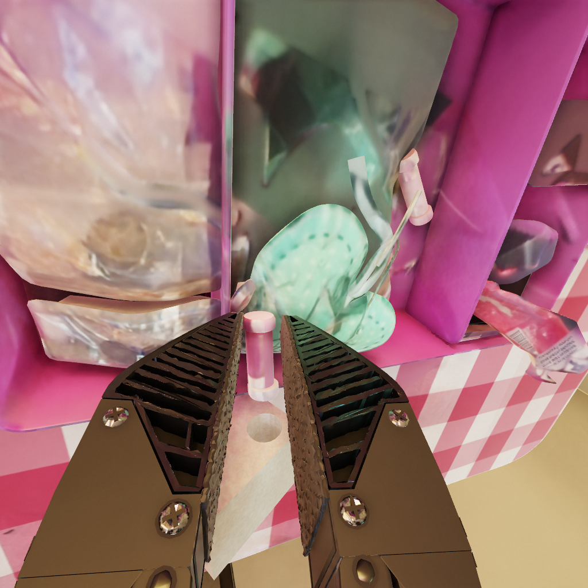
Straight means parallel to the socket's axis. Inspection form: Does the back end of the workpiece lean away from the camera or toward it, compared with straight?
The back end leans 14° away from the camera.
